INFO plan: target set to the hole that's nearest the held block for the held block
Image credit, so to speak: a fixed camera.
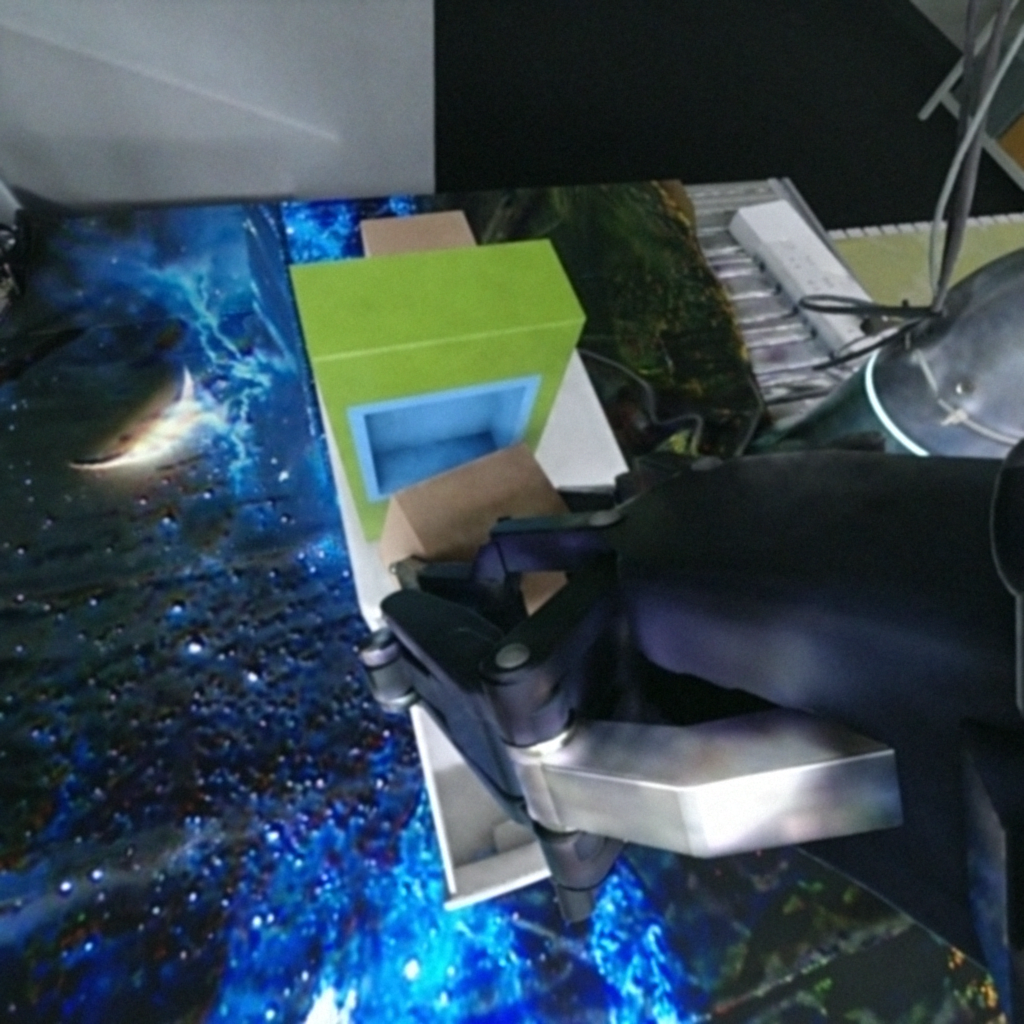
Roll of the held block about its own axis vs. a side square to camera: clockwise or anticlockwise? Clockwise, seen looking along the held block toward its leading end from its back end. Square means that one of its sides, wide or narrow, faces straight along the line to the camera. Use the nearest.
Clockwise
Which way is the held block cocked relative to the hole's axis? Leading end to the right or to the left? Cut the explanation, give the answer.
Left
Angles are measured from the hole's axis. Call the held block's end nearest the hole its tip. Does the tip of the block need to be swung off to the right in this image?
Yes.
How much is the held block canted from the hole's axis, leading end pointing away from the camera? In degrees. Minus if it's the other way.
-6.6
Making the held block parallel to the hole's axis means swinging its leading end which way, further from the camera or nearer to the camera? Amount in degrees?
Further, 6.6 degrees
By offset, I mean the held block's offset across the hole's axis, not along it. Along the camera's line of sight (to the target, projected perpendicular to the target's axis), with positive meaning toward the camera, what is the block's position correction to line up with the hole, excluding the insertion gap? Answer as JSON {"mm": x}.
{"mm": 11.0}
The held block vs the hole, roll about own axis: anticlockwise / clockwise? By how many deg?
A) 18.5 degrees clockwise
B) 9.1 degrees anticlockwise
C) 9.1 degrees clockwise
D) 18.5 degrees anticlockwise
C
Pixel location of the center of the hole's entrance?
(445, 445)
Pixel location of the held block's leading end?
(445, 499)
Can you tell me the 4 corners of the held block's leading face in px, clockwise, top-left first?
(390, 492), (524, 439), (483, 504), (376, 553)
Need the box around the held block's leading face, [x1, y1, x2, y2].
[376, 439, 524, 553]
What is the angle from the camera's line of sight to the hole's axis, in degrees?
60.5 degrees
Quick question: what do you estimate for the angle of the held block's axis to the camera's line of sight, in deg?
73.0 degrees
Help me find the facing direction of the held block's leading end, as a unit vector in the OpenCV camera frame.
[-0.52, -0.83, 0.21]
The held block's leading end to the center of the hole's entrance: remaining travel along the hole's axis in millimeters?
17.7 mm
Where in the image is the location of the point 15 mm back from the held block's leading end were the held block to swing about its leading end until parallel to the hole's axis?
(455, 532)
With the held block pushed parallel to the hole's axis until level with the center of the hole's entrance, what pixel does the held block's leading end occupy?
(434, 462)
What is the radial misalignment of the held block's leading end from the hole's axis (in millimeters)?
12.7 mm
